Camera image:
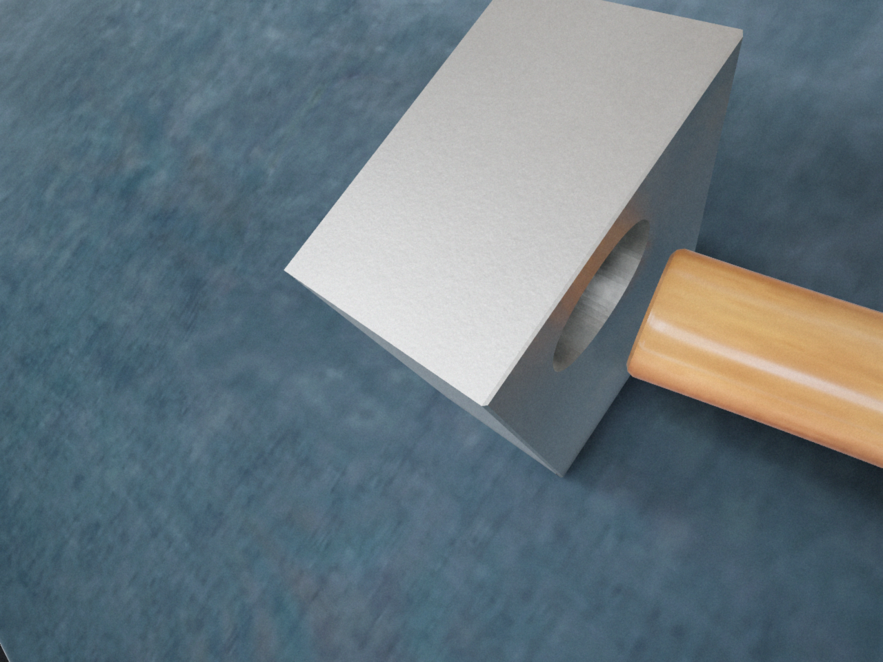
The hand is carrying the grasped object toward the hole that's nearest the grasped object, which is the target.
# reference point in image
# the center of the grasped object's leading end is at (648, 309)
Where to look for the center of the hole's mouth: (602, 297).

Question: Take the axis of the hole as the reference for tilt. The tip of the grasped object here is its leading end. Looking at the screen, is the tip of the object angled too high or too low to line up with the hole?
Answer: Too low

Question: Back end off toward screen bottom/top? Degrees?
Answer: Toward screen top, 8°

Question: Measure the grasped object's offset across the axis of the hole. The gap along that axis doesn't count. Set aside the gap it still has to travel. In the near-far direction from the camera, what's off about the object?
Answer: It's too far from the camera.

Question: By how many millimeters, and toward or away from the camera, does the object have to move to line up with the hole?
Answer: 10.9 mm toward the camera.

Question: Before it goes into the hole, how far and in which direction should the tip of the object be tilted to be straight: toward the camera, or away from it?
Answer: 8° away from the camera

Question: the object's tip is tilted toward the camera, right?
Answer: yes
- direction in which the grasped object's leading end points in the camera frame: [-0.87, -0.35, 0.36]
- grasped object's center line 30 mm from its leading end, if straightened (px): (804, 386)
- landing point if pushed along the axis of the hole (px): (619, 295)
